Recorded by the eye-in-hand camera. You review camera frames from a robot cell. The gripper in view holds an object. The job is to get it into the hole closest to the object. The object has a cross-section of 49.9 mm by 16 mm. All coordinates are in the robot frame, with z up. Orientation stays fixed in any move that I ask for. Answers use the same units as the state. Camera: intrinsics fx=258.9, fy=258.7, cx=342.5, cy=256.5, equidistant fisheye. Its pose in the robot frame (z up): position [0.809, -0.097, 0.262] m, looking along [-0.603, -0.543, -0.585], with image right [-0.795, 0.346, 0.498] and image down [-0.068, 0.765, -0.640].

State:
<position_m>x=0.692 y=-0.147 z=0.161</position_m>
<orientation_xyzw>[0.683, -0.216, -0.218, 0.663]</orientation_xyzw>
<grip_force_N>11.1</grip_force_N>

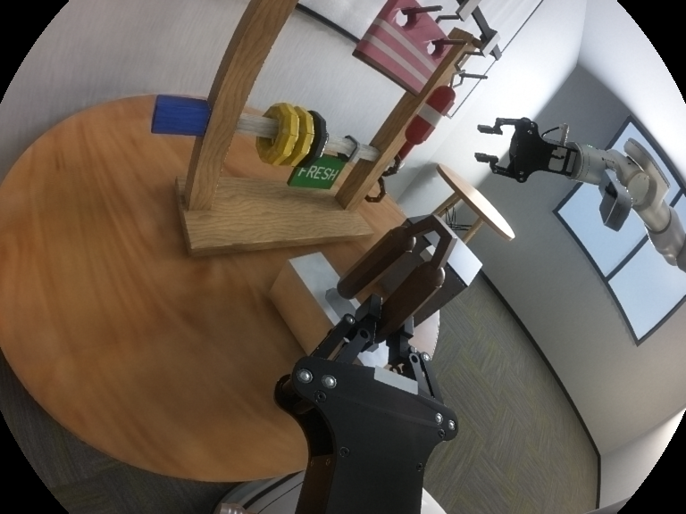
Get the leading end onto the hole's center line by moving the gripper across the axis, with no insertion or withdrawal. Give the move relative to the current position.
x=0.000 y=0.000 z=0.000
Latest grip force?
11.1 N
